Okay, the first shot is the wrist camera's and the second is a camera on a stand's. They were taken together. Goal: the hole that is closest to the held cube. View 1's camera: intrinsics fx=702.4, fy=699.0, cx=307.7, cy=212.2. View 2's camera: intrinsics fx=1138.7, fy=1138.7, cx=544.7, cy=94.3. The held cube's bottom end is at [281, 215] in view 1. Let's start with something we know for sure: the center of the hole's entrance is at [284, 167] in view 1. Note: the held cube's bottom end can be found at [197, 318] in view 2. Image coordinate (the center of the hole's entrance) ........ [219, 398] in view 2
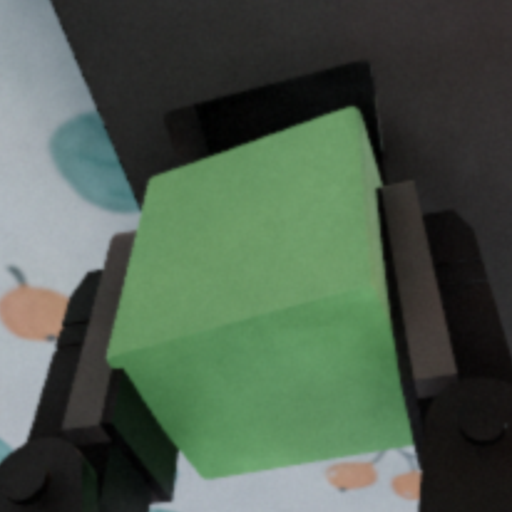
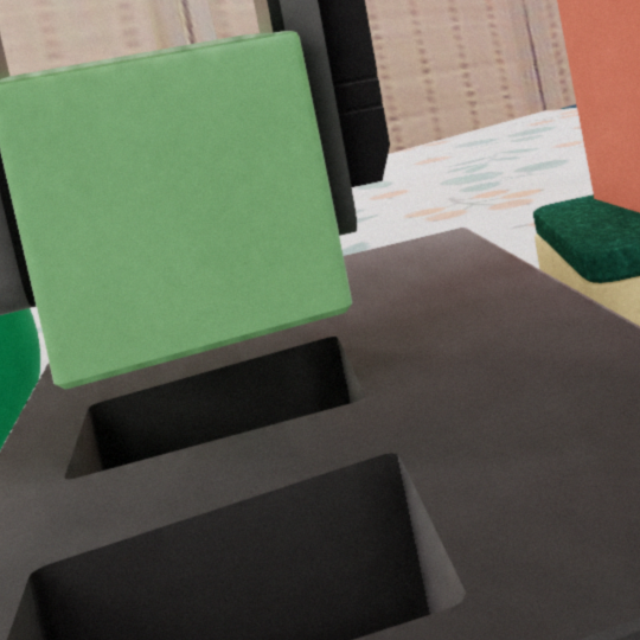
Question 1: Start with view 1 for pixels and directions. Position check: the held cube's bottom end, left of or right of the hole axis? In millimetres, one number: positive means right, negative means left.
-0.2
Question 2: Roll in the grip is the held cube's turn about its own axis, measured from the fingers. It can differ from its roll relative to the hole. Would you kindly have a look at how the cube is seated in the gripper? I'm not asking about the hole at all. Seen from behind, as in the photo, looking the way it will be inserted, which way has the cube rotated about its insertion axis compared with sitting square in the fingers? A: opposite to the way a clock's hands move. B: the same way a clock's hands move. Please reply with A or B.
A
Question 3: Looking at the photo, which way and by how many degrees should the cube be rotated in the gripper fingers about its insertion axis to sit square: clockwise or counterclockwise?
clockwise, 5°
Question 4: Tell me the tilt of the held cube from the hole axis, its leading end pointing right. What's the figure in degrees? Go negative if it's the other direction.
-1
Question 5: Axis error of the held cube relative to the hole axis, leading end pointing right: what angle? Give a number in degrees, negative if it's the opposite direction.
-1
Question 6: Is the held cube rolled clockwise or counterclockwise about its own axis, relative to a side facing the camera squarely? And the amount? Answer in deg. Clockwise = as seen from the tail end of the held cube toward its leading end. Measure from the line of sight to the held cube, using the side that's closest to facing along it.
counterclockwise, 19 degrees
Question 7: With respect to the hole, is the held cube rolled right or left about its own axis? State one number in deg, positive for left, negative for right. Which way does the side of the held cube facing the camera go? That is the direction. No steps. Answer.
+6
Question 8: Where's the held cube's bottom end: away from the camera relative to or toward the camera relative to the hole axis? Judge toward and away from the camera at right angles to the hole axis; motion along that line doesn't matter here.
away
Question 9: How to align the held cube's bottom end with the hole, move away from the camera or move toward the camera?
toward
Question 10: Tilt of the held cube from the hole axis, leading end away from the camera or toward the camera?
toward
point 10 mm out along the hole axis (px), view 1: [282, 199]
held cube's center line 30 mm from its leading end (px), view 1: [280, 349]
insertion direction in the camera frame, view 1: [-0.01, -0.62, 0.78]
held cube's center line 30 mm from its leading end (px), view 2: [153, 111]
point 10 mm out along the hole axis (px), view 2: [205, 331]
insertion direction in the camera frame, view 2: [0.19, 0.98, 0.07]
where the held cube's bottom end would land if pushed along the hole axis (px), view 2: [215, 402]
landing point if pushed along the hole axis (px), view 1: [282, 175]
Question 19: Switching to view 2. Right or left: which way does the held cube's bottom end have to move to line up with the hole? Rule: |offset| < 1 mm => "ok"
ok
